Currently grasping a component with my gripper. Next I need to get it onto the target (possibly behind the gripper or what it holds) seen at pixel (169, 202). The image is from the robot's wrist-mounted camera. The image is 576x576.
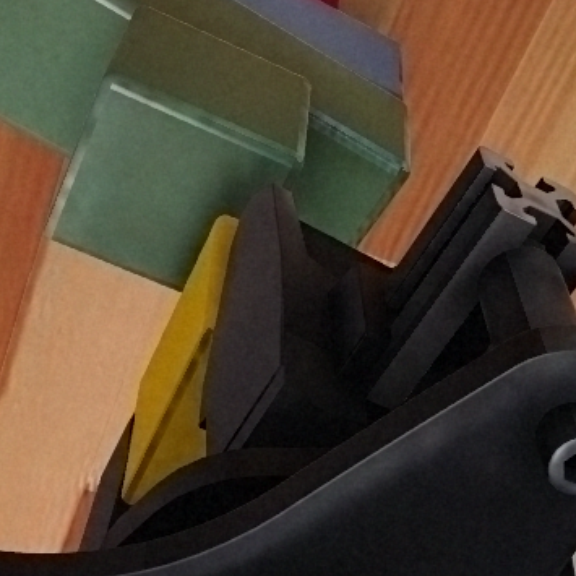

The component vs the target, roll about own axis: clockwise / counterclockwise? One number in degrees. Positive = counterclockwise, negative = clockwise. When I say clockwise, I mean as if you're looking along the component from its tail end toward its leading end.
0
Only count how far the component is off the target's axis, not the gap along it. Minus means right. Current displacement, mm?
-18.7 mm
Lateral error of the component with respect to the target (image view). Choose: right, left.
Right
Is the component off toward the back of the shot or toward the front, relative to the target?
Toward the back
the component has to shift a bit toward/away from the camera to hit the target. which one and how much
toward, 6.0 mm
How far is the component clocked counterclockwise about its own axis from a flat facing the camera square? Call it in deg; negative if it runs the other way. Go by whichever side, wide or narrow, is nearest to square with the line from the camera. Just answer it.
-23
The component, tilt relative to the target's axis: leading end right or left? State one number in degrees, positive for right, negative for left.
-3
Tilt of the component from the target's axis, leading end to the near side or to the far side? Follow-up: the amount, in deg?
1 degree to the far side
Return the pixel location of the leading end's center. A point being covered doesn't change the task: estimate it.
[279, 338]
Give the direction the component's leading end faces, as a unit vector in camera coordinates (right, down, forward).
[0.00, -0.57, 0.82]
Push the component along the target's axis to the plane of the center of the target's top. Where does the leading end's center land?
[289, 265]
